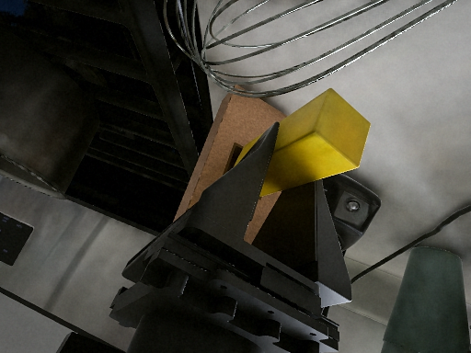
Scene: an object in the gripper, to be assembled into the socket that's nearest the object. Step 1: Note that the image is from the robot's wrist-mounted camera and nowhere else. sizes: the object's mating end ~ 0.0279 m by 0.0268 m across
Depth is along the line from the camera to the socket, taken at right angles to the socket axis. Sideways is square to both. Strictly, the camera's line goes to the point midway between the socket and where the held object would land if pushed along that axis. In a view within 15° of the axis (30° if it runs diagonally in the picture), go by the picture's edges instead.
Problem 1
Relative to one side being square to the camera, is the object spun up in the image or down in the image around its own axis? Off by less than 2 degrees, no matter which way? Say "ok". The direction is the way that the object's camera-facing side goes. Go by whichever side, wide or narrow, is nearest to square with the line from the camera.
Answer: down
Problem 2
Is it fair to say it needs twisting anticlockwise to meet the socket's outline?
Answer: Yes
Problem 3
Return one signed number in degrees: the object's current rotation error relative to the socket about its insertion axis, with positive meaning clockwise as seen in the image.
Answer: 8
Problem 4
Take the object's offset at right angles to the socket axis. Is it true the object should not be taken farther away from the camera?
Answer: No
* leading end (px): (252, 171)
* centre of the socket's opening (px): (247, 171)
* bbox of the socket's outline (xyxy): [223, 145, 268, 196]
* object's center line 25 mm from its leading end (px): (272, 161)
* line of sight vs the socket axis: 32 degrees
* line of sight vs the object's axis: 33 degrees
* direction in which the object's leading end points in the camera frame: [-0.45, 0.22, 0.87]
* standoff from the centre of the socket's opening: 20.3 mm
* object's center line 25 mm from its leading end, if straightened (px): (271, 161)
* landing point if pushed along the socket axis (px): (239, 177)
